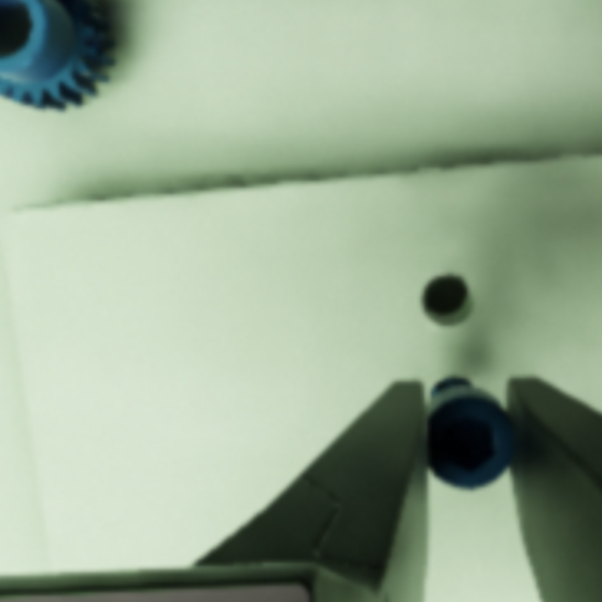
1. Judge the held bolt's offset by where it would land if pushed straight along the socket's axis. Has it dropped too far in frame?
Yes
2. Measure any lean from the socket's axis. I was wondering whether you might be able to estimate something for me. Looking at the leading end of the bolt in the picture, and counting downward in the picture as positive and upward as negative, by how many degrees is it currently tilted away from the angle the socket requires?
+2°
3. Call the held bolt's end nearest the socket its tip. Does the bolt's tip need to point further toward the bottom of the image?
No
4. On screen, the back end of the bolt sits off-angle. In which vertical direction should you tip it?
Down
